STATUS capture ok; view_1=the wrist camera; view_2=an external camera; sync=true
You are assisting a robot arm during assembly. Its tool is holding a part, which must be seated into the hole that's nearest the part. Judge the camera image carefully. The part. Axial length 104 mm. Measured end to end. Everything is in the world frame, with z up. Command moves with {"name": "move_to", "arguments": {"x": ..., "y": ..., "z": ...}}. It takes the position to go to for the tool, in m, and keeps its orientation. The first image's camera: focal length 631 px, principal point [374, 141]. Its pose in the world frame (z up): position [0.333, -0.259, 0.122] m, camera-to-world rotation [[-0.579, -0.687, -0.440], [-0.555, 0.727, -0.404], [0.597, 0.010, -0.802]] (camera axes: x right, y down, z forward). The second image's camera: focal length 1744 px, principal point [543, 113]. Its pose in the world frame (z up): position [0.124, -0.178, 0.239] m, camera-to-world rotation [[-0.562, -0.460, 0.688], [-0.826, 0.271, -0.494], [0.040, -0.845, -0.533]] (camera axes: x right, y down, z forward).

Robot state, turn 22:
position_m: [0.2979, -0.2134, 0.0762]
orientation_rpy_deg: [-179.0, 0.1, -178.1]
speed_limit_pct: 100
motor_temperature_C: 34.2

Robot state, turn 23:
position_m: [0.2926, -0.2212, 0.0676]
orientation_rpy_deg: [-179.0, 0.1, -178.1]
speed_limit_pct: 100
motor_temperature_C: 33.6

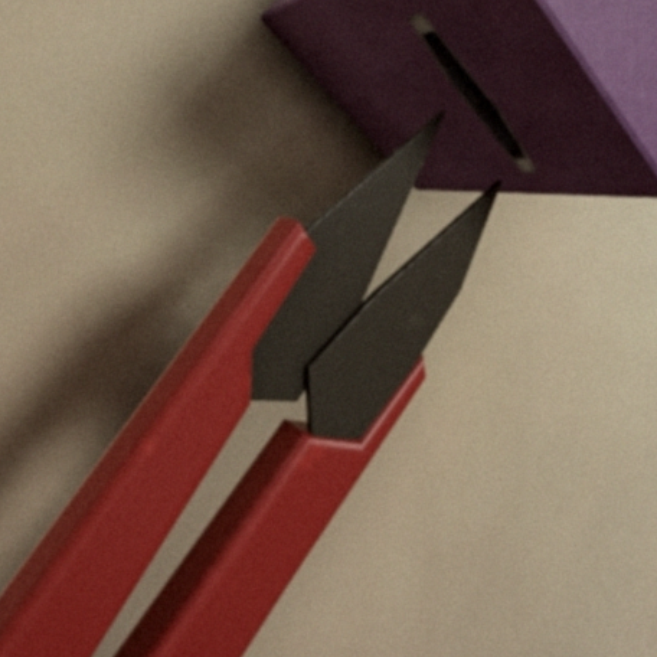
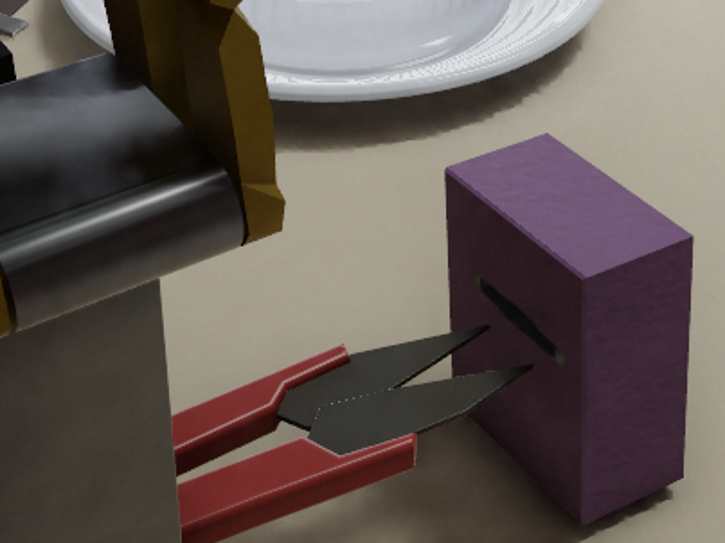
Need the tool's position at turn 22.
[0.2979, -0.2134, 0.0762]

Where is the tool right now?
[0.2926, -0.2212, 0.0676]

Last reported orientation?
[-179.0, 0.1, -178.1]
